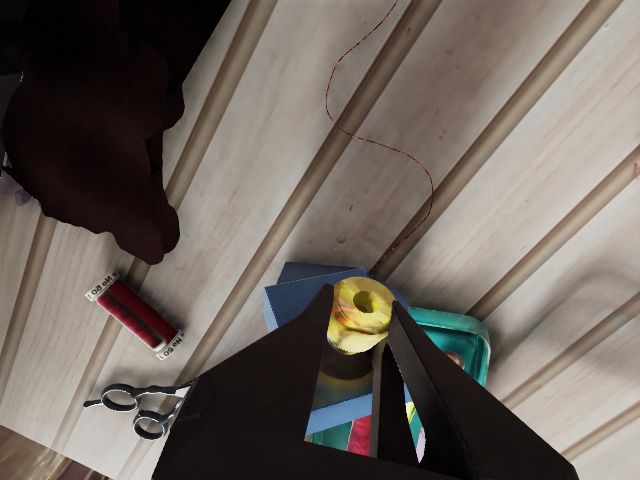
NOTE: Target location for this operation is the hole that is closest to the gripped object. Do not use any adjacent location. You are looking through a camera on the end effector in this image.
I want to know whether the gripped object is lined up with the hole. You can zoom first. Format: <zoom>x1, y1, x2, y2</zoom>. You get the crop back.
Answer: <zoom>240, 260, 410, 430</zoom>
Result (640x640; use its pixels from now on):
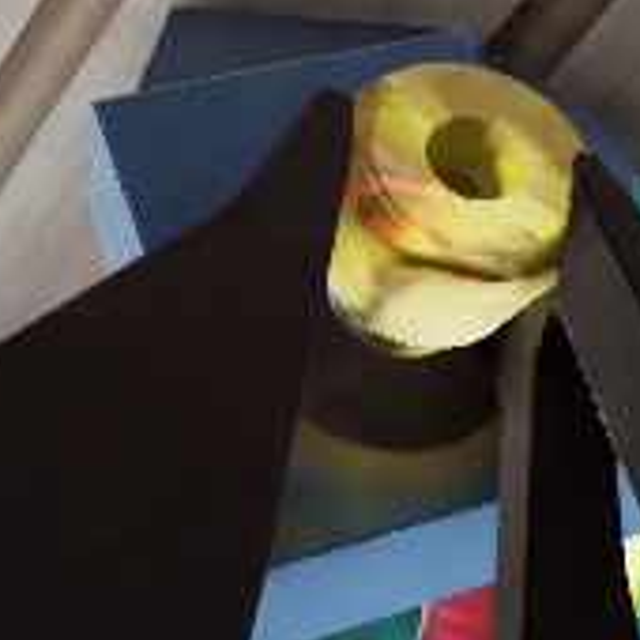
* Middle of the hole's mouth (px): x=391, y=327
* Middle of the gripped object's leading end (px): x=396, y=293
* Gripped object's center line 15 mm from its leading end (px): x=446, y=207
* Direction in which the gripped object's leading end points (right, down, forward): [-0.25, 0.67, 0.70]
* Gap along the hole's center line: 8.5 mm
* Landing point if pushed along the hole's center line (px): x=384, y=344
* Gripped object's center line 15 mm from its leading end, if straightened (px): x=422, y=191
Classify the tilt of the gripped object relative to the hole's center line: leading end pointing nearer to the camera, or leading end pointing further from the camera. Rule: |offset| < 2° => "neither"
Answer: Further
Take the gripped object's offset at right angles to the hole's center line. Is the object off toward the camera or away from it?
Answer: toward
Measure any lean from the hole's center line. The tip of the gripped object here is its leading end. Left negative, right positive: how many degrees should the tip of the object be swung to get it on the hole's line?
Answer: 9.0°
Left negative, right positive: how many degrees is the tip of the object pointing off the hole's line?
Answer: -9.0°
